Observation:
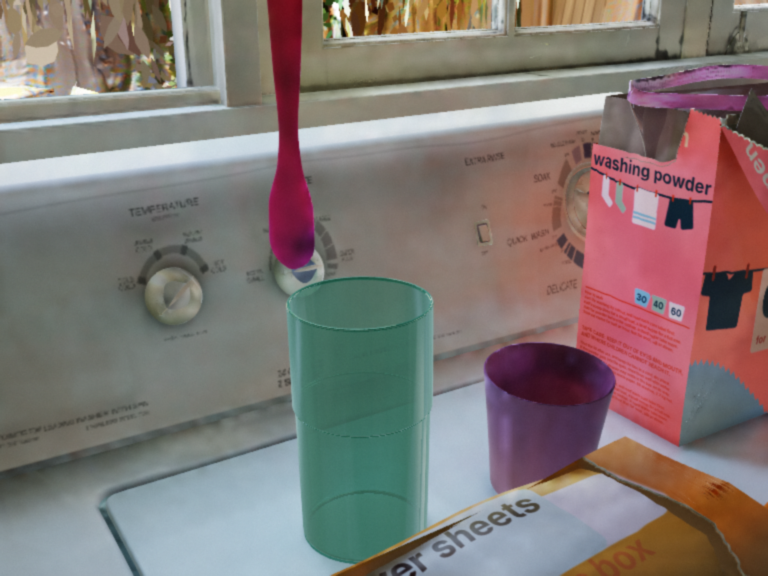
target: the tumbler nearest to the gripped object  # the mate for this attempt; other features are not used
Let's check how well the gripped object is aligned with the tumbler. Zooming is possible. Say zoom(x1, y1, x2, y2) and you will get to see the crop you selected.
zoom(60, 60, 510, 510)
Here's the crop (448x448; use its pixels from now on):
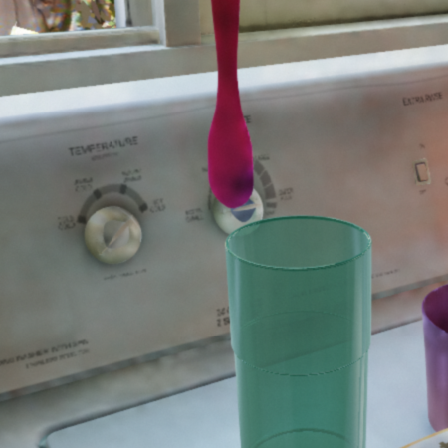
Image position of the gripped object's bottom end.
(231, 207)
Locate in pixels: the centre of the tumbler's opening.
(298, 240)
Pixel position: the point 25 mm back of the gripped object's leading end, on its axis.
(230, 163)
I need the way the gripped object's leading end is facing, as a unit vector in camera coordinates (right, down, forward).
[0.00, 0.94, 0.35]
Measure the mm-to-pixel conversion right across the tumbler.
1.9
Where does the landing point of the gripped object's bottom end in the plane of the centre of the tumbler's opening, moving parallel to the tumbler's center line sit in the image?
(232, 227)
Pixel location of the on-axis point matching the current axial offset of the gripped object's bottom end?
(298, 220)
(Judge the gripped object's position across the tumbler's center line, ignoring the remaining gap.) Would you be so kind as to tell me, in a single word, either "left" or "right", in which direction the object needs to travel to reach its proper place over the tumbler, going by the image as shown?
right
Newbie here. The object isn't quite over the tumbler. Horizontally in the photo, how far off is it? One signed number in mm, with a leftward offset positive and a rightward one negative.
+35 mm
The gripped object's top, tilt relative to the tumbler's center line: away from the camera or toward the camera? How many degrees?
0 deg
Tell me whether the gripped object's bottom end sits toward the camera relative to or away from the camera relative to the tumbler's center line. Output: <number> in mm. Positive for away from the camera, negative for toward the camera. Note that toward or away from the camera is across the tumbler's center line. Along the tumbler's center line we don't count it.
25
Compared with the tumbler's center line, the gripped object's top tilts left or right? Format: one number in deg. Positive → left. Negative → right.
-1
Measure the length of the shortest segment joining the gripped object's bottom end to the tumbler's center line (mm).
43 mm
